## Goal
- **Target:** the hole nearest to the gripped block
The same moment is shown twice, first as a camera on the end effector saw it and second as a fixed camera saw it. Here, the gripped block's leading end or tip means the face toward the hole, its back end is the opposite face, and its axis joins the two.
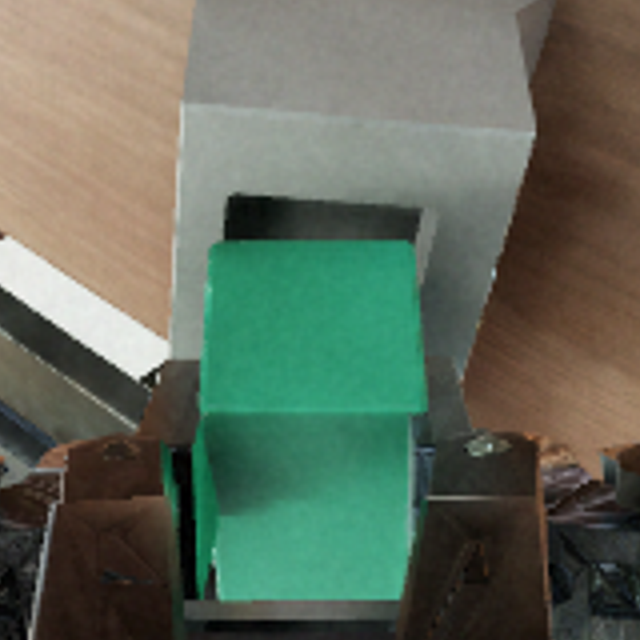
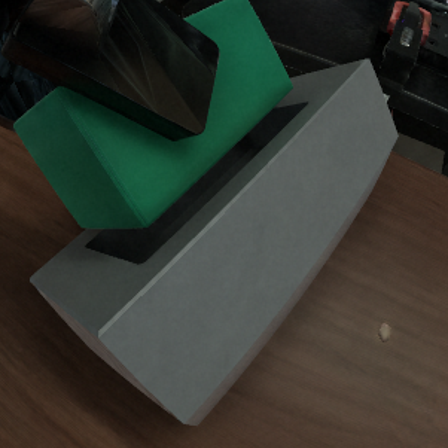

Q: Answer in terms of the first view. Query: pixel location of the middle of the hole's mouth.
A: (310, 340)
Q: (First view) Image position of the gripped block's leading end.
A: (311, 369)
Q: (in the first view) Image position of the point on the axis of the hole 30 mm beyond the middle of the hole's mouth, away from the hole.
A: (306, 506)
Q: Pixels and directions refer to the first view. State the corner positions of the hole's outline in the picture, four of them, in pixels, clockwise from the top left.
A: (225, 192), (440, 209), (377, 457), (203, 445)
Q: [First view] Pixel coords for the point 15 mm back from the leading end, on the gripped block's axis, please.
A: (310, 451)
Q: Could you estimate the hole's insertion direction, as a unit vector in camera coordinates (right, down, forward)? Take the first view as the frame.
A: [0.04, -0.62, 0.78]
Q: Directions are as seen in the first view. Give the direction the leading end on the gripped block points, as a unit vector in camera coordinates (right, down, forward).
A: [0.03, -0.64, 0.77]
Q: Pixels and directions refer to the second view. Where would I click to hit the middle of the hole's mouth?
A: (201, 171)
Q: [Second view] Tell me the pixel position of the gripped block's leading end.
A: (196, 152)
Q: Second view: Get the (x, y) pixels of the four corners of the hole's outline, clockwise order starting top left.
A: (83, 246), (235, 116), (311, 100), (141, 266)
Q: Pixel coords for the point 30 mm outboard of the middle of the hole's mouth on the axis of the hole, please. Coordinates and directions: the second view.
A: (136, 62)
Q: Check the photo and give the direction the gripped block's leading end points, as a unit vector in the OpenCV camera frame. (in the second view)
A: [0.48, 0.82, 0.31]
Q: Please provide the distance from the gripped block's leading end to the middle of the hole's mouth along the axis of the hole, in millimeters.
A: 4.2
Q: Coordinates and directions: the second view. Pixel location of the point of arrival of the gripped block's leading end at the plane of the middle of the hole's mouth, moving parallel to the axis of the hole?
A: (204, 167)
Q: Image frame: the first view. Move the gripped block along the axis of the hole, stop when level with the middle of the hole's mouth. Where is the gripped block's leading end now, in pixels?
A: (311, 348)
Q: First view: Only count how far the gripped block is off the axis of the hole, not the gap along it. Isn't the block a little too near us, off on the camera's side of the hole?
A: No
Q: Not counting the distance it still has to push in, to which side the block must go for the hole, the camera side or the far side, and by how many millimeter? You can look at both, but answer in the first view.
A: To the camera side, 1.8 mm.
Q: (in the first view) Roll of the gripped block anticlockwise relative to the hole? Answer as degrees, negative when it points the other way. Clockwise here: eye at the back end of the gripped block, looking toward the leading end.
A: 6
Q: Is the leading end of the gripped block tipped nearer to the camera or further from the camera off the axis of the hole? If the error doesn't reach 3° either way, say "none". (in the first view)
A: none
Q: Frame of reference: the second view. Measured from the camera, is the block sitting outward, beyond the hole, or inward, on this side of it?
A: Outward
